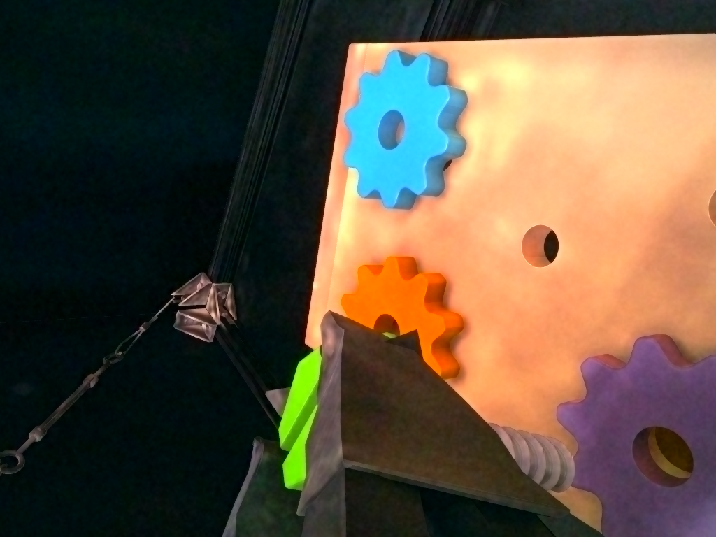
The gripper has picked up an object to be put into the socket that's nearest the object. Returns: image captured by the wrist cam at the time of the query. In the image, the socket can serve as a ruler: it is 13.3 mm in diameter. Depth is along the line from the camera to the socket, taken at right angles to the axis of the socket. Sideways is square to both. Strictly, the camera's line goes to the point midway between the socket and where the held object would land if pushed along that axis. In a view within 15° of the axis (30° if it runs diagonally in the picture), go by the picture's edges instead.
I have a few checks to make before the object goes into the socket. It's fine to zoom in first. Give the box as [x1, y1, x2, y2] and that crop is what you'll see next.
[446, 267, 716, 537]
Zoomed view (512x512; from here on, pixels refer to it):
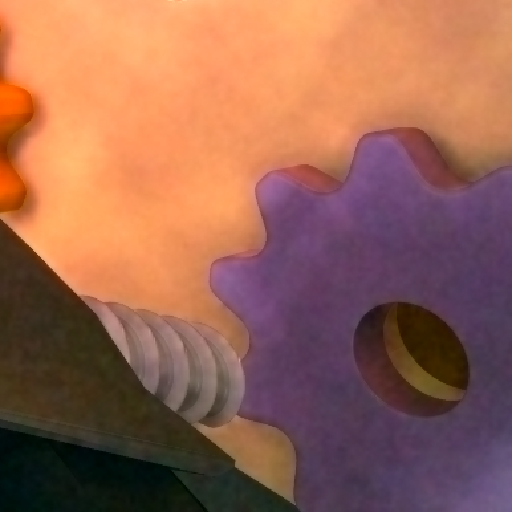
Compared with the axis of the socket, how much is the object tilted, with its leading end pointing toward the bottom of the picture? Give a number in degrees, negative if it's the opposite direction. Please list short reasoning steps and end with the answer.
Leading end at (214, 377)
10 mm back along its center line: (146, 362)
If it were straight, that would be at (163, 398)
The difference has a component of 39.9 px toward the top of the picture
At about 9.97 px/mm, that's 39.9 / 9.97 = 4.0 mm
Its back end leans asin(4.0 / 10) = 24° that way, so its leading end points toward the bottom of the picture
Answer: 24
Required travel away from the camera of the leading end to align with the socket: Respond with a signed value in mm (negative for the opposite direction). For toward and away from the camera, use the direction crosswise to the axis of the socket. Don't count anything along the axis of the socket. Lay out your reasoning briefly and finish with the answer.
Leading end at (214, 377), socket at (408, 359)
Gap along the axis ≈ 24.1 mm
Pushed straight in, it lands at (318, 335)
Its miss has a component of 65.3 px further from the camera
Scale that way ≈ 7.32 px/mm
Offset = 65.3 / 7.32 = 8.9 mm
Answer: -8.9
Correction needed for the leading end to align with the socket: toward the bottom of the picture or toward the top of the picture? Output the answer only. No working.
down
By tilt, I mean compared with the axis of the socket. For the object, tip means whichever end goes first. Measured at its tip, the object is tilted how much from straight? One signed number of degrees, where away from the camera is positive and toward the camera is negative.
-4°
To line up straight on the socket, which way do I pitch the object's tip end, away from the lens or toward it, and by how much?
Away from the lens, 4°
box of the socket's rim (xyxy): [353, 302, 467, 417]
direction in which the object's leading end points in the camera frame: [0.88, 0.29, 0.38]
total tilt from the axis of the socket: 24°
